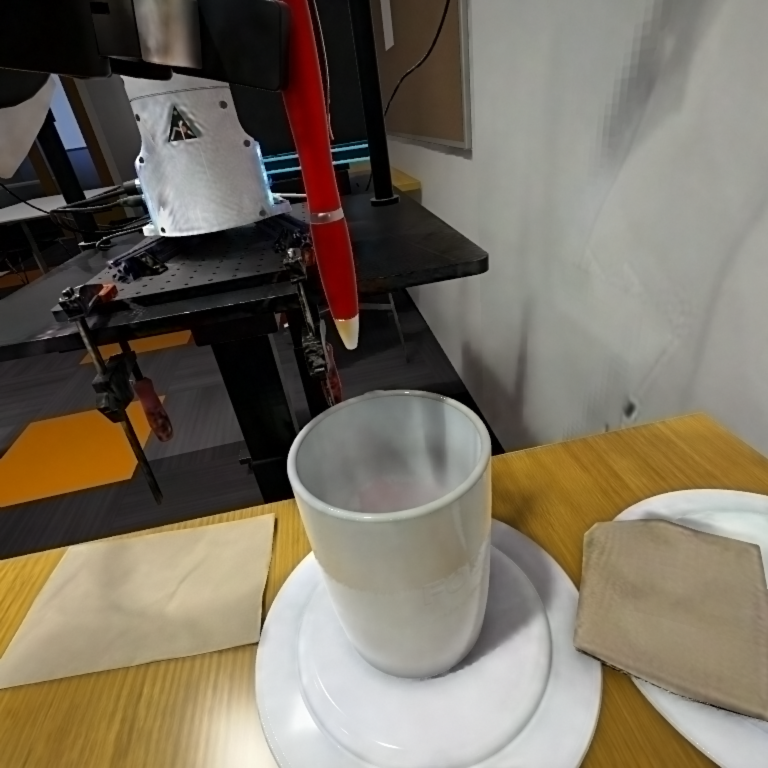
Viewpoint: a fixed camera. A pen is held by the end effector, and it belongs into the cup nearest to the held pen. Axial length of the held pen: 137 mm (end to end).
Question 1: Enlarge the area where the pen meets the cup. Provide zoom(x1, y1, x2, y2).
zoom(180, 210, 570, 600)
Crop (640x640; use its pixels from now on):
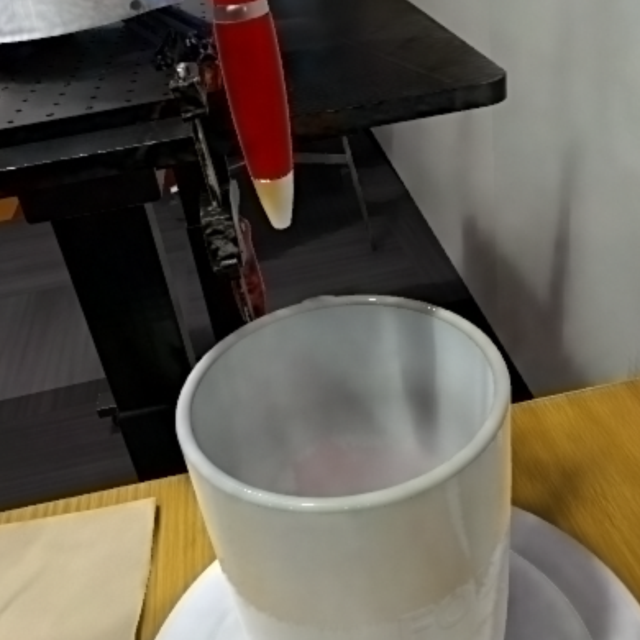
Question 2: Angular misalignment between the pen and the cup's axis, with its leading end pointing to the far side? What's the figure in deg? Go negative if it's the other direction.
1
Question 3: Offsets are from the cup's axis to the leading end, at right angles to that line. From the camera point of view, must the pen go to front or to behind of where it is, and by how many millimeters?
To front, 9 mm
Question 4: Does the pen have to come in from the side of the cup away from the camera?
Yes
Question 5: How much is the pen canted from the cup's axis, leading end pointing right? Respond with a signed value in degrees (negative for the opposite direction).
1
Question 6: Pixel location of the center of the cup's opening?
(340, 381)
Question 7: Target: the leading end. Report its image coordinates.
(282, 225)
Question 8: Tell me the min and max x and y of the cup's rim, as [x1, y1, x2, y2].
[188, 300, 496, 496]
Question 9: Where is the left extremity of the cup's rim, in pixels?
(187, 408)
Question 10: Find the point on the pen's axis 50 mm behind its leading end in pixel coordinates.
(243, 21)
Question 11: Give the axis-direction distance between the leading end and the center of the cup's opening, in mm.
44 mm
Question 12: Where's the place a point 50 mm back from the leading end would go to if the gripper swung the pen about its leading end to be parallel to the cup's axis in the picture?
(245, 20)
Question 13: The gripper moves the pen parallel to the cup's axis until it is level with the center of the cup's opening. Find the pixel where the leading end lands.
(307, 367)
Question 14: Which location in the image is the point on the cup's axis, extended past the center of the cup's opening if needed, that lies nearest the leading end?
(317, 235)
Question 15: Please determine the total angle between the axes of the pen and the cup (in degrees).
1 deg
